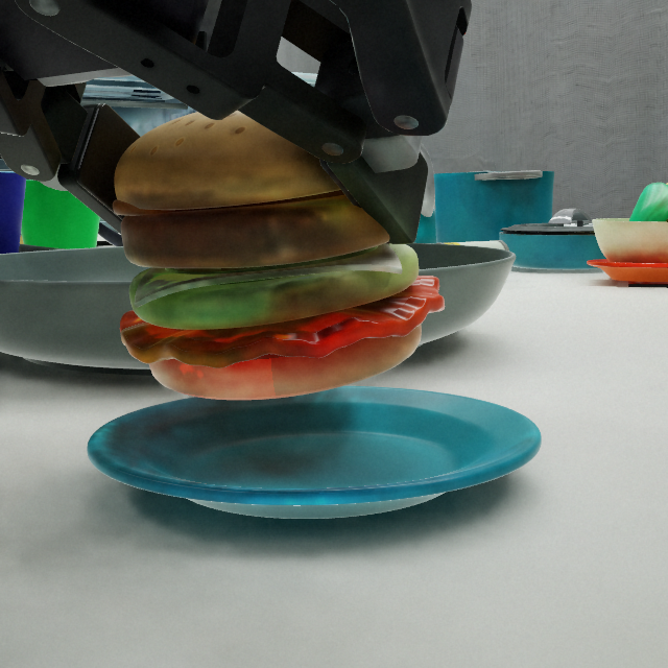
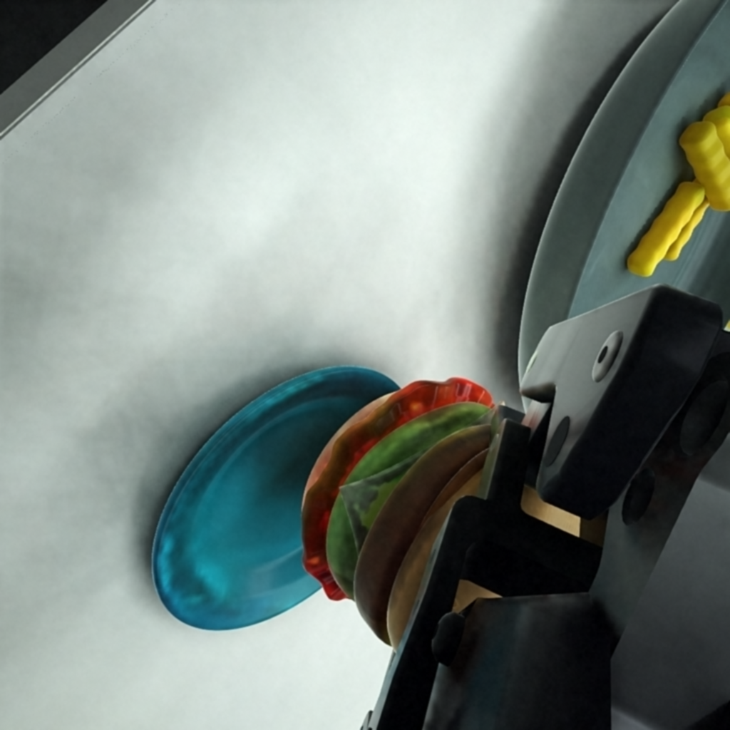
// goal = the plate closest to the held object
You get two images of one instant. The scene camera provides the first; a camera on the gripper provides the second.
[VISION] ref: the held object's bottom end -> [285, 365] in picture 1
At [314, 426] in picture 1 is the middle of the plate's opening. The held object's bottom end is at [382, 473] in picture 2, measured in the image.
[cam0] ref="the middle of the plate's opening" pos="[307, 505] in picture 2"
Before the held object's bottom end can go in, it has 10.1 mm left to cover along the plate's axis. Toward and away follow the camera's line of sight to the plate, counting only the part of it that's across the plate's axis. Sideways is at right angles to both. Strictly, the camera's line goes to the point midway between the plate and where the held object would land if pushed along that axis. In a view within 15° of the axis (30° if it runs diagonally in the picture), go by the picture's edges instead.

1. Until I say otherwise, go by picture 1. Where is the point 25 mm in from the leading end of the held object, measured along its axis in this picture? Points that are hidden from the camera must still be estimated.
[274, 265]
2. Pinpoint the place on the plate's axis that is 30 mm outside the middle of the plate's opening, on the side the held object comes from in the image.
[312, 293]
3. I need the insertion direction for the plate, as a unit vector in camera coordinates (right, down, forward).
[0.02, 0.99, 0.14]
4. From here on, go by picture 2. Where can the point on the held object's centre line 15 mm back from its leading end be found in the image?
[411, 498]
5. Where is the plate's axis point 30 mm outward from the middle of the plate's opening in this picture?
[366, 567]
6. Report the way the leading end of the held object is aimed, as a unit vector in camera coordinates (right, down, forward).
[-0.58, -0.38, 0.72]
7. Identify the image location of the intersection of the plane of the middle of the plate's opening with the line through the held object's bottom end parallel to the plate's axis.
[363, 457]
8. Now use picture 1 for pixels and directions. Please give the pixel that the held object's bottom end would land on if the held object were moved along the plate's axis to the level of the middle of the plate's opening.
[286, 405]
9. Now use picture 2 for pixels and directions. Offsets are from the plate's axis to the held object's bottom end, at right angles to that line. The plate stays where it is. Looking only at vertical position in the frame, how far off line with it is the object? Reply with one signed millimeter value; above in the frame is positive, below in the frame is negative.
+24.3 mm
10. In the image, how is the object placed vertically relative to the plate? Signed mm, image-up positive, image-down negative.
+24.3 mm
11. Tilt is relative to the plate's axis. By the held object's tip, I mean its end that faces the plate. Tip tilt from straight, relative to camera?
6.6° away from the camera.
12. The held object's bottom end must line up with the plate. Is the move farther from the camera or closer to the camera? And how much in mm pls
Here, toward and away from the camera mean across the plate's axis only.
5.6 mm closer
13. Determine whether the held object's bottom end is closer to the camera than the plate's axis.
No
